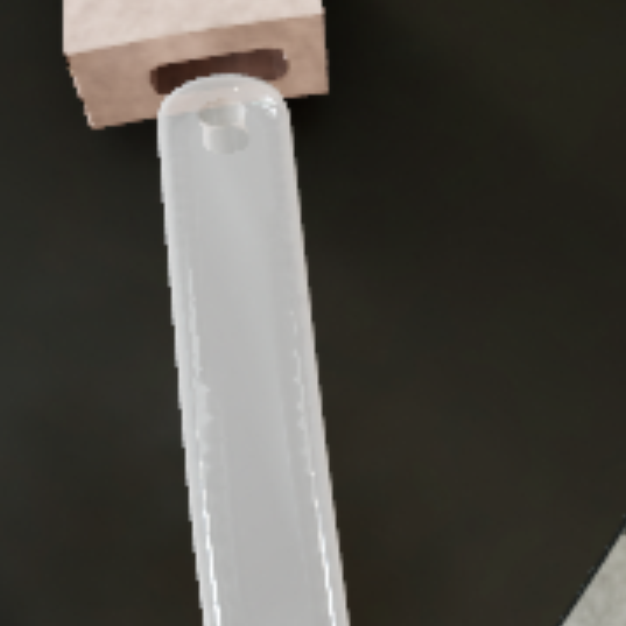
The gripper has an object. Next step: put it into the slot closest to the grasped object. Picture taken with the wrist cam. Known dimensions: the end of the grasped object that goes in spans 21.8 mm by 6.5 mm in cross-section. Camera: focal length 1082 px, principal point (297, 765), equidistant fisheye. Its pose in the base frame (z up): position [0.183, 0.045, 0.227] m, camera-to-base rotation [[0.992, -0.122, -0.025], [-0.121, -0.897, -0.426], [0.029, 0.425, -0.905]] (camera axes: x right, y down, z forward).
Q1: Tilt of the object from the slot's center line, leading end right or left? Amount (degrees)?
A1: 0°
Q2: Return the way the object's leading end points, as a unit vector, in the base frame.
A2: [0.00, 0.76, -0.65]
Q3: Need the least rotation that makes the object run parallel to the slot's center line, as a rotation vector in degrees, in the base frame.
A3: [9, 0, 0]
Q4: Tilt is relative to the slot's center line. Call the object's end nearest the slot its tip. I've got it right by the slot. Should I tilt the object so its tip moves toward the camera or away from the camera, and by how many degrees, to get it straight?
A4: Tip toward the camera, 9°
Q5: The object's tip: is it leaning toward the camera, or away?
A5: away
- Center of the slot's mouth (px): (219, 72)
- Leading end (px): (219, 83)
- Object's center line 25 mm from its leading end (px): (229, 177)
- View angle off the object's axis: 38°
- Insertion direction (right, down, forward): [-0.12, -0.99, 0.12]
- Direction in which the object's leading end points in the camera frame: [-0.11, -0.96, 0.26]
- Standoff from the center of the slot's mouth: 2.9 mm
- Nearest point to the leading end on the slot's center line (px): (220, 83)
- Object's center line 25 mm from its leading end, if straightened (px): (232, 192)
